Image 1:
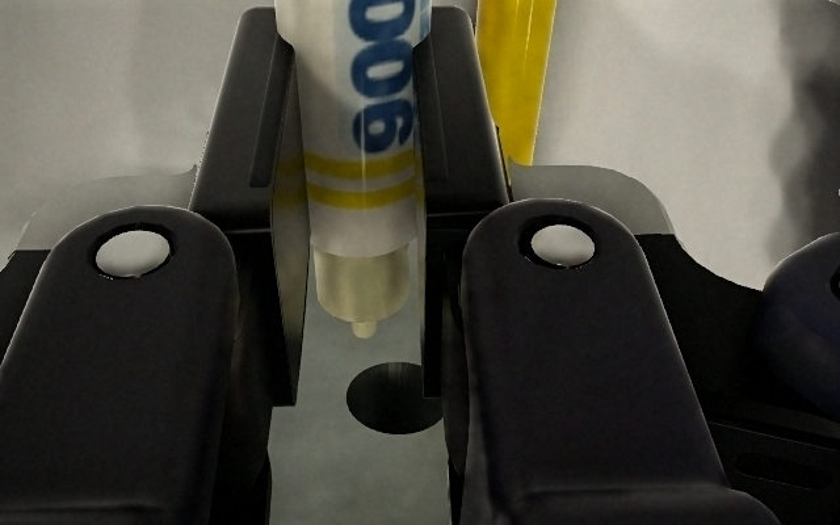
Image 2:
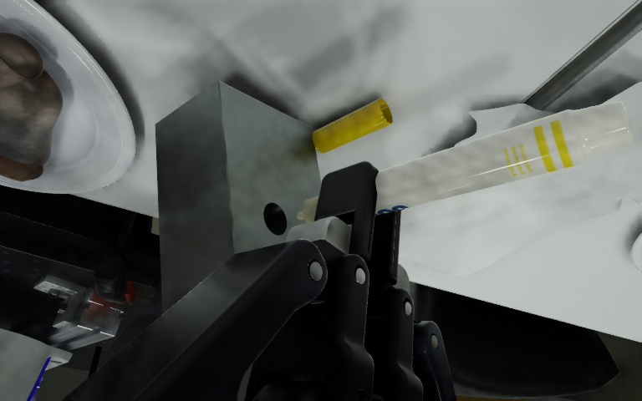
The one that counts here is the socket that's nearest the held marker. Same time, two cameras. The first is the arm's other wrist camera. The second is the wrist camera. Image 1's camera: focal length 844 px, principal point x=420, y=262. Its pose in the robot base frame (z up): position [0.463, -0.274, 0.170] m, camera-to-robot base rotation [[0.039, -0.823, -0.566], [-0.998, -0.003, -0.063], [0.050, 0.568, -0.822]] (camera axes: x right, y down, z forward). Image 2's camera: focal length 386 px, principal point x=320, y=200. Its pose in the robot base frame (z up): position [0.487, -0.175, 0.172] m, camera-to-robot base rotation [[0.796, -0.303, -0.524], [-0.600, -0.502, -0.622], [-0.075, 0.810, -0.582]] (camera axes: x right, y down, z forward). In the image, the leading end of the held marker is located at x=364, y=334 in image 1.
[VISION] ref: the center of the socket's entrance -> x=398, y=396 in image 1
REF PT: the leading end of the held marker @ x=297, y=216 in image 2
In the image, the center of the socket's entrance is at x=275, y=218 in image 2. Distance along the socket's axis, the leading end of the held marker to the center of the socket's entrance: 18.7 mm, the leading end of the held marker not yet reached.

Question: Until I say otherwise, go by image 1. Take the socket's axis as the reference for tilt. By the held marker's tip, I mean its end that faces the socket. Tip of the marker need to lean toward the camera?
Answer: Yes
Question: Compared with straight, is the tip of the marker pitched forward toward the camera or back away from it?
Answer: The tip is pitched back away from the camera.
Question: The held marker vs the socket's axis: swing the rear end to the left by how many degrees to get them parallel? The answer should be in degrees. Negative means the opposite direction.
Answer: -1.2
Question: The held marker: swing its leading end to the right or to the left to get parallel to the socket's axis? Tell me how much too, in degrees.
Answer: 1.2 degrees left
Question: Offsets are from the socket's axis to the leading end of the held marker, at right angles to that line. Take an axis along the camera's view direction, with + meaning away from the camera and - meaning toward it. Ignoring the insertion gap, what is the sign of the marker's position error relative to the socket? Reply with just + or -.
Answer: -
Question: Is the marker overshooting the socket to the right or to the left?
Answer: left
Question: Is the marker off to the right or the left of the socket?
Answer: It's off to the left.
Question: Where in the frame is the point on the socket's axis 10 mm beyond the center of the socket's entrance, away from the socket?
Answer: x=399, y=345
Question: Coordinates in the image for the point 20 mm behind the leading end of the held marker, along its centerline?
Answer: x=360, y=212
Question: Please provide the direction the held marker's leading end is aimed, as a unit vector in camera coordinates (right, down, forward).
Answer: [-0.02, 0.77, 0.64]
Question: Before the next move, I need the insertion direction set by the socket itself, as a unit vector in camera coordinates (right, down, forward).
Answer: [-0.04, 0.82, 0.57]
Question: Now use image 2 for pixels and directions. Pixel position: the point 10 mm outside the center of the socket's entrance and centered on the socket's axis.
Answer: x=291, y=212
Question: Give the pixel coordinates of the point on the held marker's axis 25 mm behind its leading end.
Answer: x=345, y=202
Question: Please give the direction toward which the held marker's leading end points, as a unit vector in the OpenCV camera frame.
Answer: [-0.77, 0.24, 0.59]
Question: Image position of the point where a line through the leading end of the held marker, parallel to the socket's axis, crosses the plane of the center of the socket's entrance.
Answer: x=265, y=228
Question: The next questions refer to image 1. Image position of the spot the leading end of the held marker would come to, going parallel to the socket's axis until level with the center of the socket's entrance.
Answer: x=364, y=435
